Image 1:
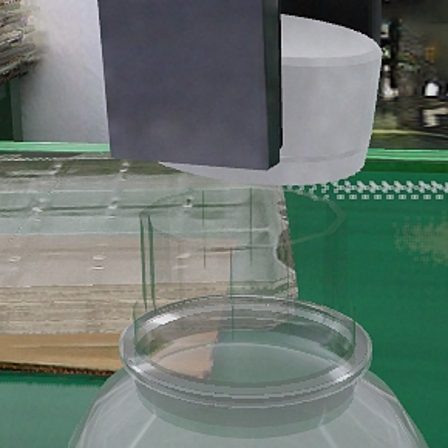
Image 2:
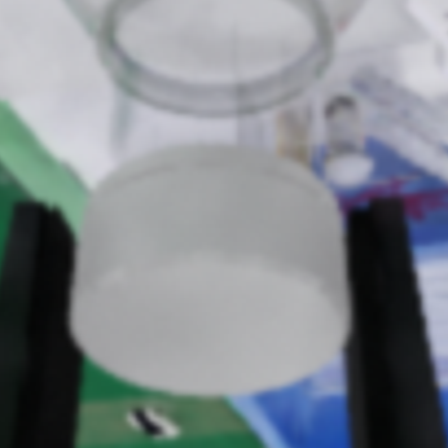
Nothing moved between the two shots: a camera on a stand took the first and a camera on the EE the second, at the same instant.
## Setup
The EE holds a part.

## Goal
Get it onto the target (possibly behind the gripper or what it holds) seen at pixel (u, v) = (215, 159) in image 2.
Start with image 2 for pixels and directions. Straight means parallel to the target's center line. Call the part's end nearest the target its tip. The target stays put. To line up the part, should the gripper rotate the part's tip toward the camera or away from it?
Rotate the tip 8° toward the camera.
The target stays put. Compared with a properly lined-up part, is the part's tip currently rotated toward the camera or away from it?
The tip is rotated 8° away from the camera.
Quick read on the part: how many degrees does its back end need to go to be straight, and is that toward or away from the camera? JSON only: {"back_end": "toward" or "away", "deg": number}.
{"back_end": "away", "deg": 8}
